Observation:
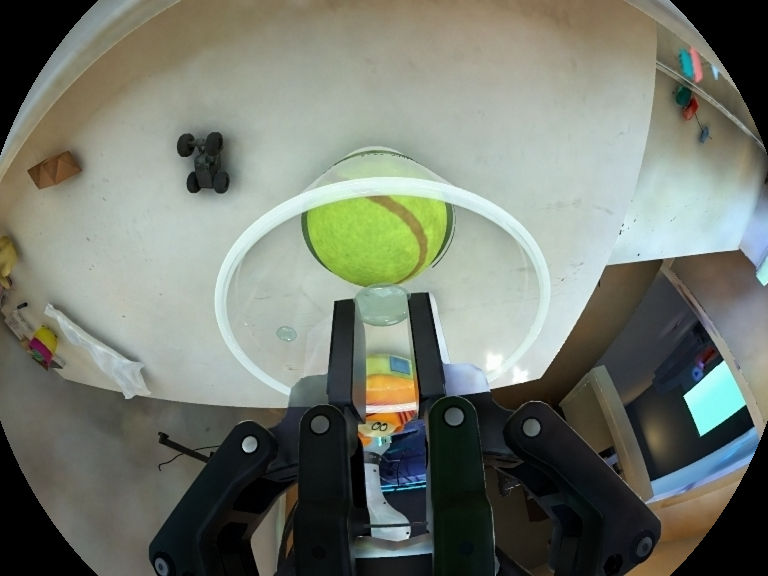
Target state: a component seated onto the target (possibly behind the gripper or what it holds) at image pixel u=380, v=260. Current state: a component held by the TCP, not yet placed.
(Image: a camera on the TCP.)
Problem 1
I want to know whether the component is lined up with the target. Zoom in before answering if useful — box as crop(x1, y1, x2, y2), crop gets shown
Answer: crop(350, 210, 490, 350)
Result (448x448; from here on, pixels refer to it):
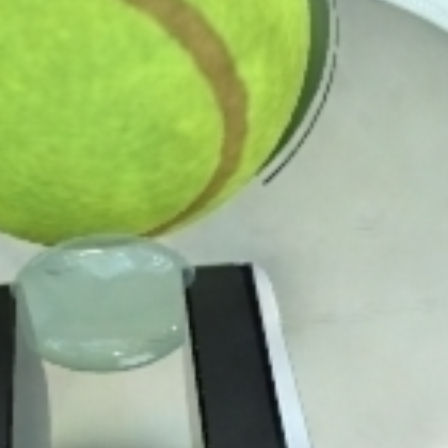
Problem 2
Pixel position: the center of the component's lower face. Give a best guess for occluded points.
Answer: (104, 283)
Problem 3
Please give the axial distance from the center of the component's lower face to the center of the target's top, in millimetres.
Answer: 16.4 mm
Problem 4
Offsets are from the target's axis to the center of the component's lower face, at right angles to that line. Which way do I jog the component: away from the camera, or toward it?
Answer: toward
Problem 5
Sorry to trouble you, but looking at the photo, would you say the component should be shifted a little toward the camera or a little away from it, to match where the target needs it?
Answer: toward
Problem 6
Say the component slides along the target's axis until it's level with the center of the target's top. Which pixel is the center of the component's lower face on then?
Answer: (97, 187)
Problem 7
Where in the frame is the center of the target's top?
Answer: (96, 162)
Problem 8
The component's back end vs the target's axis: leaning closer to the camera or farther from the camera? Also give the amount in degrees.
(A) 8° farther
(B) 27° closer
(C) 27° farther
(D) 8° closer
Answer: A
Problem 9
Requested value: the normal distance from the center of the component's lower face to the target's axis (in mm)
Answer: 3.7 mm
